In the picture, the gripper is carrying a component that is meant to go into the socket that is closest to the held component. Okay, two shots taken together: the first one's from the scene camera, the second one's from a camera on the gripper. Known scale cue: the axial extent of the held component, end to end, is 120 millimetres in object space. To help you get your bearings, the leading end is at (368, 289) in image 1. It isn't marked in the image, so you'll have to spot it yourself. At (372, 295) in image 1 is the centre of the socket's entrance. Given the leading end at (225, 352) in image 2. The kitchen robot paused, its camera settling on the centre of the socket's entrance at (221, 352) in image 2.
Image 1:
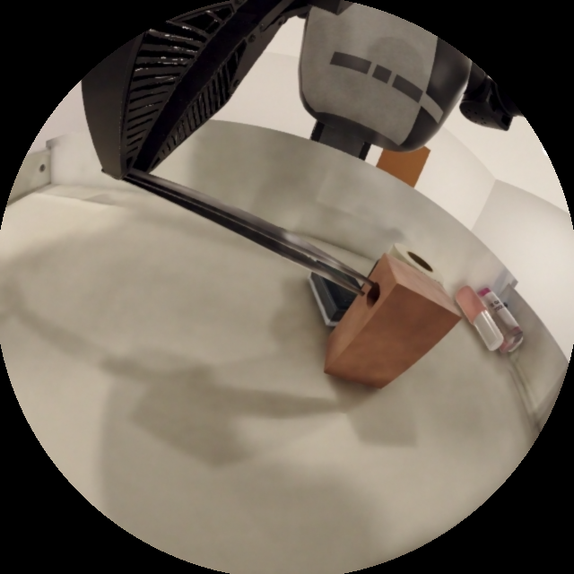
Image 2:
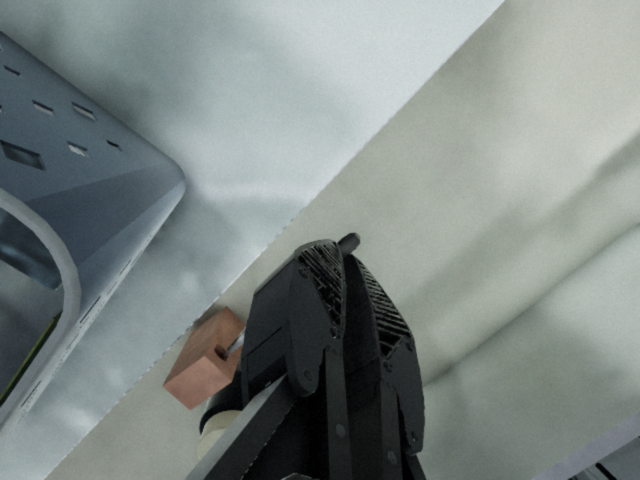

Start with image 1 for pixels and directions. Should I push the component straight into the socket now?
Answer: Not yet. Swing the component's rear end 5.2 degrees toward the bottom of the picture and 13.6 degrees further from the camera, pivoting on its leading end. Move the component 0.14 cm toward the bottom of the picture and 0.10 cm nearer to the camera. Then slide it straight in.
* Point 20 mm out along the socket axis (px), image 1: (327, 276)
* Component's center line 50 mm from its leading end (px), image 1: (250, 226)
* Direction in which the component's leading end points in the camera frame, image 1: [0.88, 0.42, 0.24]
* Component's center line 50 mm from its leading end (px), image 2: (273, 310)
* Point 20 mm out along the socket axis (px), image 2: (244, 336)
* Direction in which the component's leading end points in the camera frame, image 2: [-0.66, 0.61, 0.44]
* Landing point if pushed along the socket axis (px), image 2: (222, 354)
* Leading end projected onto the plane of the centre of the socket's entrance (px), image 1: (373, 291)
